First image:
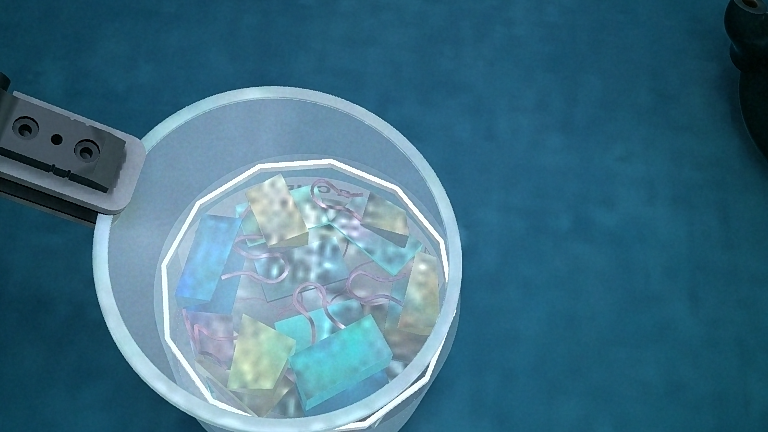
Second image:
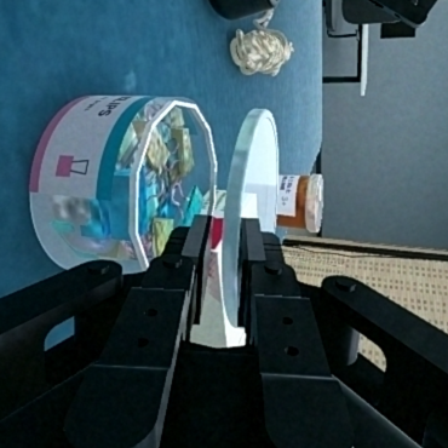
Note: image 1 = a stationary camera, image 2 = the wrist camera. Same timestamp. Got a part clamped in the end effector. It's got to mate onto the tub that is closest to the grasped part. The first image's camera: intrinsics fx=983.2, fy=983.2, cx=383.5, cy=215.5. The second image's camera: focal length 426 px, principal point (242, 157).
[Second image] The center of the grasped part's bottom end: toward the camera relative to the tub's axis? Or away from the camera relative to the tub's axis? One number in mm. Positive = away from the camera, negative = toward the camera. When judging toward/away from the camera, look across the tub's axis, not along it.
-5
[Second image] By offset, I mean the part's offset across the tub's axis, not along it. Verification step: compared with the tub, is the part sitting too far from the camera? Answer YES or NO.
NO
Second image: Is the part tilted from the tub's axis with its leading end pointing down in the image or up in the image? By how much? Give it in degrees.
Up, 0.7°
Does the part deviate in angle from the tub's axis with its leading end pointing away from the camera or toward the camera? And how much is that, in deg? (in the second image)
Toward, 5.0°
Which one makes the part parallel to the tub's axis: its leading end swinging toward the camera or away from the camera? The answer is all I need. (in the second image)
Away
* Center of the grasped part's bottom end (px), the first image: (281, 254)
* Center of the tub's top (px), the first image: (308, 290)
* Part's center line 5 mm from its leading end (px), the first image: (283, 248)
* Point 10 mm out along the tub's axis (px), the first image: (309, 278)
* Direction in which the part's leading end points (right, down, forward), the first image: [-0.18, 0.37, 0.91]
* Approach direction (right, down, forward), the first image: [-0.11, 0.42, 0.90]
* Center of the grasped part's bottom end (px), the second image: (250, 215)
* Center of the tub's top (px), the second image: (183, 193)
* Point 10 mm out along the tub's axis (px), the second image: (201, 194)
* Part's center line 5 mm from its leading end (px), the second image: (260, 216)
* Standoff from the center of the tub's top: 39 mm
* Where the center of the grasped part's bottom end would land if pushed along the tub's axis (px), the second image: (177, 208)
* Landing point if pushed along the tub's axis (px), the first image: (280, 301)
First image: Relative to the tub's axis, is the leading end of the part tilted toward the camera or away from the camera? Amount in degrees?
Away, 3.1°
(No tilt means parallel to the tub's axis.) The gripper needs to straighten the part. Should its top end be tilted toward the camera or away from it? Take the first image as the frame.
away
